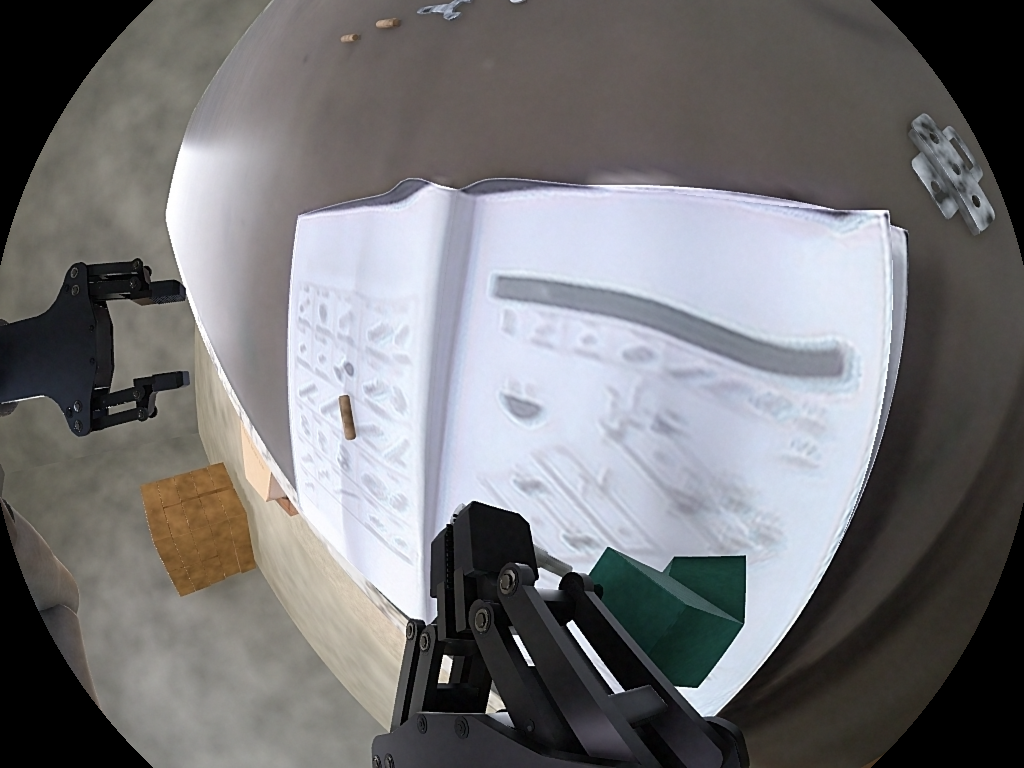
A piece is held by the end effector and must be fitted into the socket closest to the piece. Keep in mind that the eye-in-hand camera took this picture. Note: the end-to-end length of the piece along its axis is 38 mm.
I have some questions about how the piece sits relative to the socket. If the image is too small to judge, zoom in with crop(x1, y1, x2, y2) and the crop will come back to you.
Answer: crop(520, 540, 630, 650)
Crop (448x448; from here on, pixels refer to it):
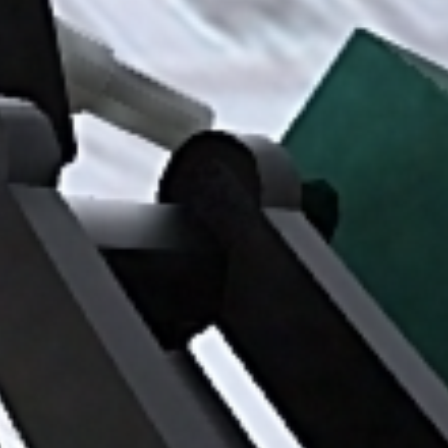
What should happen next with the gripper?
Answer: Shift the piece 3.5 mm down in the image and 1.2 mm closer to the camera. Then push it straight in.
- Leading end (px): (194, 130)
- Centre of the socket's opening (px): (303, 225)
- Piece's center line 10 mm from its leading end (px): (86, 78)
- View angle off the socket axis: 50°
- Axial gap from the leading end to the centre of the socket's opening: 12.2 mm
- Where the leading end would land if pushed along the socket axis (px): (313, 180)
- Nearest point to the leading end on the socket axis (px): (182, 176)
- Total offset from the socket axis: 3.7 mm
